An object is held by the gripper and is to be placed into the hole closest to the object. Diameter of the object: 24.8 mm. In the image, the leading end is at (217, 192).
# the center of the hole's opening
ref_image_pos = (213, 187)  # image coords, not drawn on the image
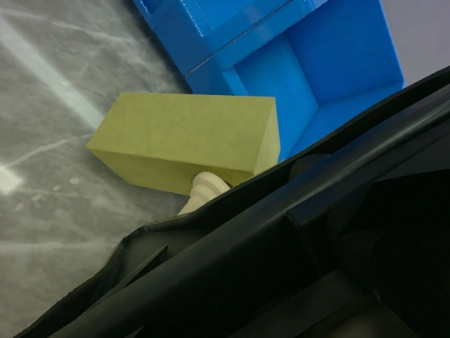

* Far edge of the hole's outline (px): (210, 195)
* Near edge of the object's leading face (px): (223, 180)
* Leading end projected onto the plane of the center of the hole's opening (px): (221, 180)
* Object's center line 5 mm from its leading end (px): (210, 198)
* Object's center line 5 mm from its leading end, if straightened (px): (214, 201)
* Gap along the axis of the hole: 6 mm
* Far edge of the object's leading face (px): (212, 202)
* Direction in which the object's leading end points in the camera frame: [0.64, -0.56, 0.52]
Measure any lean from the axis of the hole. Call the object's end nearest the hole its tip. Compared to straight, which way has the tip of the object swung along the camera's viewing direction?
Away from the camera
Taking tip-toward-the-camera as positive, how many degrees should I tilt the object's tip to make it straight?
9 degrees
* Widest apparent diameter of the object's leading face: 52 px
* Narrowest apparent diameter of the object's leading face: 24 px
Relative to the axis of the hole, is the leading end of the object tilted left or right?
Right
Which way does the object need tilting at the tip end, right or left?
Left
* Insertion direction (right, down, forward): [0.29, -0.85, 0.44]
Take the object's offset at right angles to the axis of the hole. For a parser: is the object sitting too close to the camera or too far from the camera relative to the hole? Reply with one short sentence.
It is too close to the camera.
